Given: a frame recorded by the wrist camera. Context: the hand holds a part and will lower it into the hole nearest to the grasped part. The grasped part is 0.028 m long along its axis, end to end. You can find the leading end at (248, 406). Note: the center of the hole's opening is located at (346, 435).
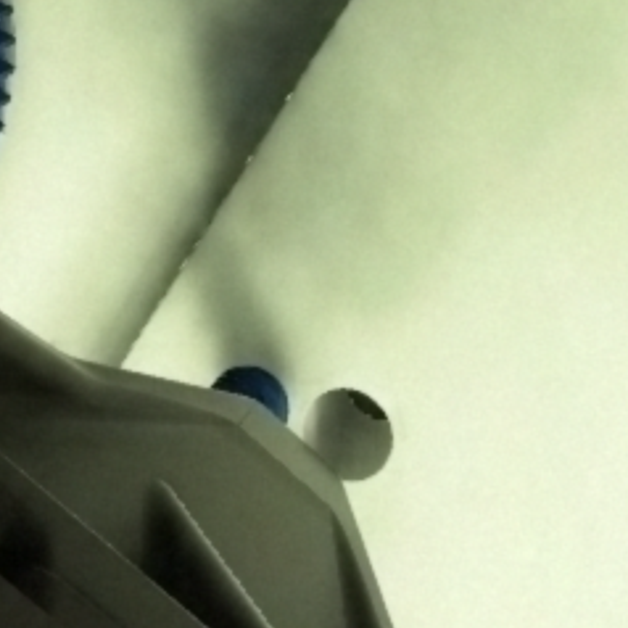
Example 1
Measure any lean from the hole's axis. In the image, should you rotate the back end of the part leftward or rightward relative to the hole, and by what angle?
Leftward, 5°
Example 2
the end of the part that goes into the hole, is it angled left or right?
left
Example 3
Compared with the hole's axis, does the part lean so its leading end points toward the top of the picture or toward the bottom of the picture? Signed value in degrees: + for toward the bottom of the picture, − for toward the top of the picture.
5
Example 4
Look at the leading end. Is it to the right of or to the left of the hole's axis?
left
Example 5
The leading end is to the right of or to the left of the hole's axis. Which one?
left
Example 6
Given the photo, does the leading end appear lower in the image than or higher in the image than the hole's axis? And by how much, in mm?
higher, 3.1 mm
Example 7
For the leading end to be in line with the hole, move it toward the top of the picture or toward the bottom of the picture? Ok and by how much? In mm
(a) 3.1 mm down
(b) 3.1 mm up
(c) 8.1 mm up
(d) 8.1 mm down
a
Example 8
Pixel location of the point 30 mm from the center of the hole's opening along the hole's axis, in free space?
(240, 591)
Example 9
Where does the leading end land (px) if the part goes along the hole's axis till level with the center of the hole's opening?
(257, 395)
